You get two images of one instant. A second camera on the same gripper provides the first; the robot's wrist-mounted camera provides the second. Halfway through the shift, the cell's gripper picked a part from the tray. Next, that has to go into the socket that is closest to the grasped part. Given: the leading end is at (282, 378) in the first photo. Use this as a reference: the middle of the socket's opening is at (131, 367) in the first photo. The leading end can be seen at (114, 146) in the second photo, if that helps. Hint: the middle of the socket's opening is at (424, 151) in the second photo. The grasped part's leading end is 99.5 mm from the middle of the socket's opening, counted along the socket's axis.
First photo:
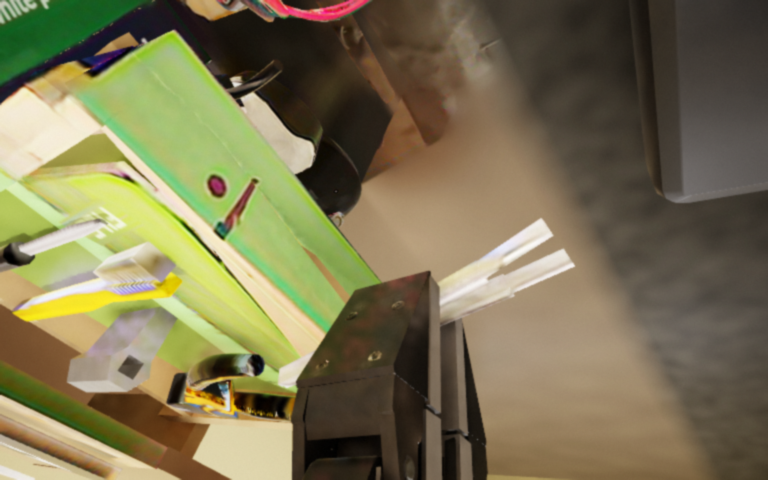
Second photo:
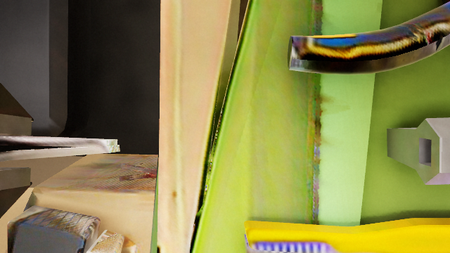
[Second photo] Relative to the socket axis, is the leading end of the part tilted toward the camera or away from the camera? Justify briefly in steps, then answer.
If it were straight, the part would be seen about 102° from end-on
It's seen about 122° from end-on
Its rear end leans 122 - 102 = 20° away from the camera, so its leading end points toward the camera
So: Toward
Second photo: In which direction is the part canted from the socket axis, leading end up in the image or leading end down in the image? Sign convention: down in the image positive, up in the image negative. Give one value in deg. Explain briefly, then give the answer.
Leading end at (114, 146)
30 mm back along its center line: (34, 148)
If it were straight, that would be at (14, 148)
The difference has a component of 0.1 px down in the image
At about 3.18 px/mm, that's 0.1 / 3.18 = 0.0 mm
Its rear end leans asin(0.0 / 30) = 0° that way
So: 0
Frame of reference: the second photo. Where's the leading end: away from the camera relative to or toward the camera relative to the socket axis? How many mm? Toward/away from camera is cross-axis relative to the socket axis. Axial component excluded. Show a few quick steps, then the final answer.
The second photo: leading end at (114, 146), socket at (424, 151)
The first photo: leading end at (282, 378), socket at (131, 367)
Let g be the gap along the axis, d the offset away from the second photo's camera, and s the offset downward in the second photo
s ≈ -4.3 mm
In the second photo it looks 86.7 mm out along the axis: 0.9 g + 0.44 d + 0.01 s = 86.7
In the first photo it looks 7.3 mm across the axis (down is positive): -0.9 d - 0.44 s = 7.3
Solving: g = 99.3 mm, d = -6.0 mm
So: 6.0 mm toward
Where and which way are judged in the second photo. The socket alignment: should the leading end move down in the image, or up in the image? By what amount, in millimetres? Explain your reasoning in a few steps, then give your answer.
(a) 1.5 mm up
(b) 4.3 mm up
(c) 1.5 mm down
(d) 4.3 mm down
Leading end at (114, 146), socket at (424, 151)
Gap along the axis ≈ 99.5 mm
Pushed straight in, it lands at (433, 138)
Its miss has a component of 13.3 px up in the image
Scale that way ≈ 3.12 px/mm
Offset = 13.3 / 3.12 = 4.3 mm
So: d
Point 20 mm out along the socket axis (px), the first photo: (154, 365)
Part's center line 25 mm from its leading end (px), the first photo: (341, 350)
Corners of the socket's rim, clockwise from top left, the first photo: (129, 354), (144, 363), (132, 379), (117, 370)
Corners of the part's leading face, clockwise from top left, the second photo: (108, 140), (119, 139), (120, 151), (109, 153)
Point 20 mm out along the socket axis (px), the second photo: (364, 153)
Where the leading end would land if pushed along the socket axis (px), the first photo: (132, 383)
